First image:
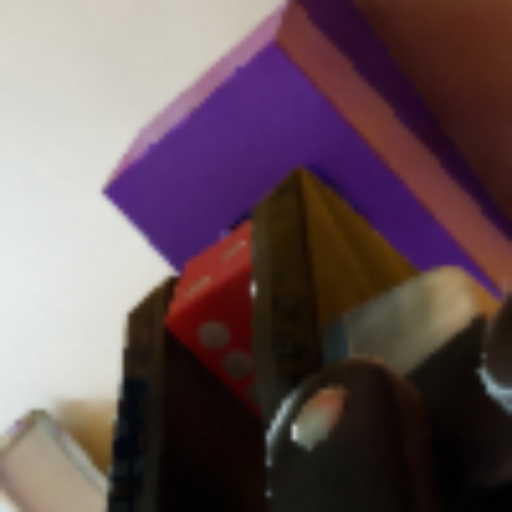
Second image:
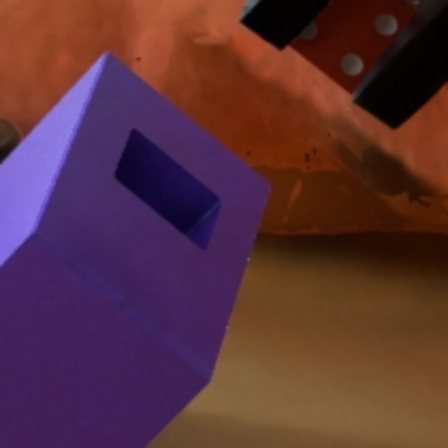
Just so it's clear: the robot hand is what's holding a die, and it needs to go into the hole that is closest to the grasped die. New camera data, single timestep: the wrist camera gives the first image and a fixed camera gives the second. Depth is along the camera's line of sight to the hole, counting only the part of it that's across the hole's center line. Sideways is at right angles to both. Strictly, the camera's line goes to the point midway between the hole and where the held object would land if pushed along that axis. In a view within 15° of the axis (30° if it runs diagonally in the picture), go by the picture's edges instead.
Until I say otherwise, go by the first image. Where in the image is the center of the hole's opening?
[306, 244]
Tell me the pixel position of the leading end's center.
[282, 279]
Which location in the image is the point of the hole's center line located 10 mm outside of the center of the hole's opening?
[302, 272]
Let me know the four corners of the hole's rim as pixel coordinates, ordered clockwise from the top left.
[217, 238], [311, 158], [396, 250], [301, 326]
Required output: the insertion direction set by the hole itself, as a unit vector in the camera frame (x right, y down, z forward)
[0.04, -0.26, 0.97]
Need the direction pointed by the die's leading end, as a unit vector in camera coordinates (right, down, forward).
[0.06, -0.32, 0.94]
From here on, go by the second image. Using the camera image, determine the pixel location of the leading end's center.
[325, 47]
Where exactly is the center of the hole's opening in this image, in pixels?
[168, 188]
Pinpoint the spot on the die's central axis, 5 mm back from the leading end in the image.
[348, 20]
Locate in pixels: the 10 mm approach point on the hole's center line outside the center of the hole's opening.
[217, 138]
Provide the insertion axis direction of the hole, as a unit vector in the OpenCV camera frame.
[-0.61, 0.65, 0.45]
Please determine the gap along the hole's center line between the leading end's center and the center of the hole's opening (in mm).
27.4 mm
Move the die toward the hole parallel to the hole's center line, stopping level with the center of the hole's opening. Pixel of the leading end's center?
[191, 186]
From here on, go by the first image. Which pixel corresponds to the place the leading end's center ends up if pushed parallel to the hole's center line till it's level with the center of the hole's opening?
[297, 200]
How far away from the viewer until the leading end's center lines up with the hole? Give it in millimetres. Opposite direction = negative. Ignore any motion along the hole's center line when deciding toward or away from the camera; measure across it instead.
+5.4
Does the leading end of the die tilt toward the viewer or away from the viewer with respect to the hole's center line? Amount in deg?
Toward, 4 deg
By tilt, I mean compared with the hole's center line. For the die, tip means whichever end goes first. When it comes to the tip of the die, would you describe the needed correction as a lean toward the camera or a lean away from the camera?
Away
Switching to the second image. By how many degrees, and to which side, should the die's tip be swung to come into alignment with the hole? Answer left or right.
3 degrees, left
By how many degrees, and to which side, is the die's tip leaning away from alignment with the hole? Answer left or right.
3 degrees, right
